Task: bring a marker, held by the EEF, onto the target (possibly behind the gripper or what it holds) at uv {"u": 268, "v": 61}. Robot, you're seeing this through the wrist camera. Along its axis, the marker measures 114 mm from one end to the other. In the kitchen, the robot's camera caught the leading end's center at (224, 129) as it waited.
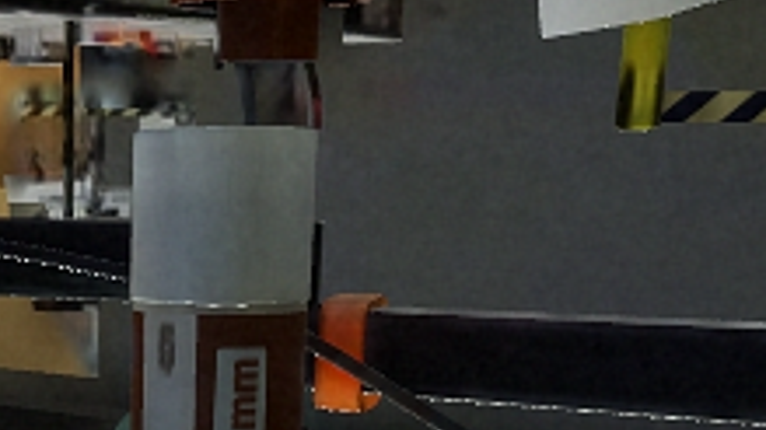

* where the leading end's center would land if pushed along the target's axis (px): (226, 64)
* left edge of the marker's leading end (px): (133, 131)
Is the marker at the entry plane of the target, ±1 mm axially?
no
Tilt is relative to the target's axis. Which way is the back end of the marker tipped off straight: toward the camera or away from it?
The back end is tipped toward the camera.
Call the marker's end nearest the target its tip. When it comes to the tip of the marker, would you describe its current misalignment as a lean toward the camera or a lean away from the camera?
Away
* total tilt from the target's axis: 3°
